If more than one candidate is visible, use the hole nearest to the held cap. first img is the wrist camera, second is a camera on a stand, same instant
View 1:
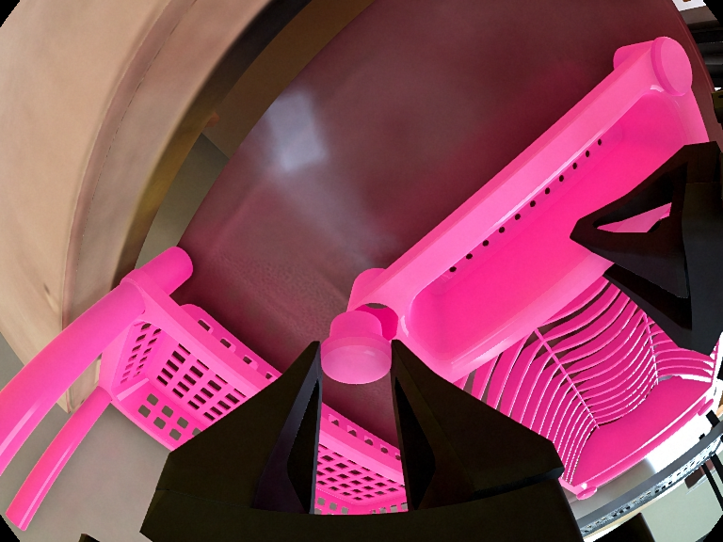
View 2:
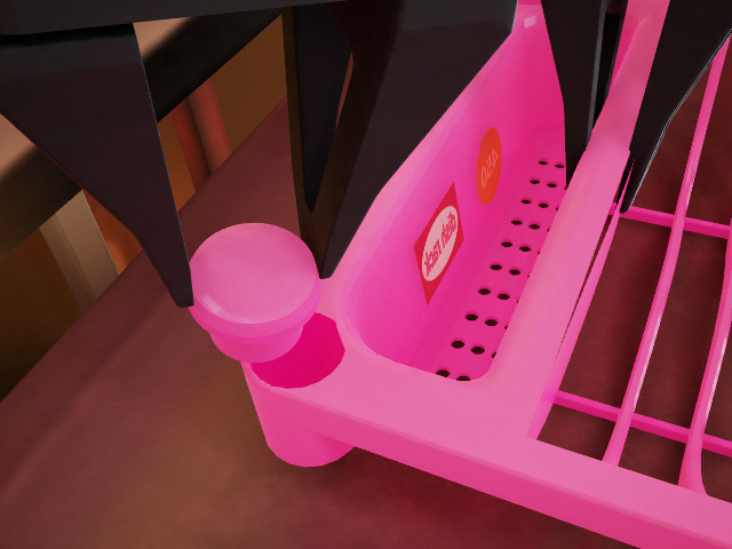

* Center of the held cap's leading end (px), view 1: (356, 328)
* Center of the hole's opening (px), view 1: (374, 324)
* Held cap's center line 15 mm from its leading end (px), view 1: (356, 356)
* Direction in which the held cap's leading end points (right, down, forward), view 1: [-0.02, -0.61, 0.79]
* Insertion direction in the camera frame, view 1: [0.09, -0.44, 0.89]
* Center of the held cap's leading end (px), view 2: (256, 322)
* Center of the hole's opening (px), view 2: (297, 348)
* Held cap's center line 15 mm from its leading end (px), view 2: (254, 284)
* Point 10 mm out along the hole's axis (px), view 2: (291, 321)
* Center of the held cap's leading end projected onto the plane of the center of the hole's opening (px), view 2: (263, 346)
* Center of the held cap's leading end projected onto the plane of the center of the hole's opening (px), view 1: (358, 316)
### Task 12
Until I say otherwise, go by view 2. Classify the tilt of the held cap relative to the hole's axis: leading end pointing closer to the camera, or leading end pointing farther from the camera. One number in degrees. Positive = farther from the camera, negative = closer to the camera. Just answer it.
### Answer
10.7
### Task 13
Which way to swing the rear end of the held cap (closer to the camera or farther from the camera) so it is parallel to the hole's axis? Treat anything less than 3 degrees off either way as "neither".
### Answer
Farther
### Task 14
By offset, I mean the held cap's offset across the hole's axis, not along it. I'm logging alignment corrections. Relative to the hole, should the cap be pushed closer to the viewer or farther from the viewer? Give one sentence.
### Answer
It should be pushed closer to the viewer.
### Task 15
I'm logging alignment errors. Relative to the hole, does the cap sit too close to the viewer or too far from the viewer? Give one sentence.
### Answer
It sits too far from the viewer.
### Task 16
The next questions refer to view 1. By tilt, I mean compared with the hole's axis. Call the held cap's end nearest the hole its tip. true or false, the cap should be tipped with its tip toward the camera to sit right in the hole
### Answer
false
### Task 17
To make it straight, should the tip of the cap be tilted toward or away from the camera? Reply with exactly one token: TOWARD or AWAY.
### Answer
AWAY
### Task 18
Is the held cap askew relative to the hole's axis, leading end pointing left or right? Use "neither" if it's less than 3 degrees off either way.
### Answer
Left
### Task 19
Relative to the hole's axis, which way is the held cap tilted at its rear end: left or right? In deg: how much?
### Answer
7.4 degrees right
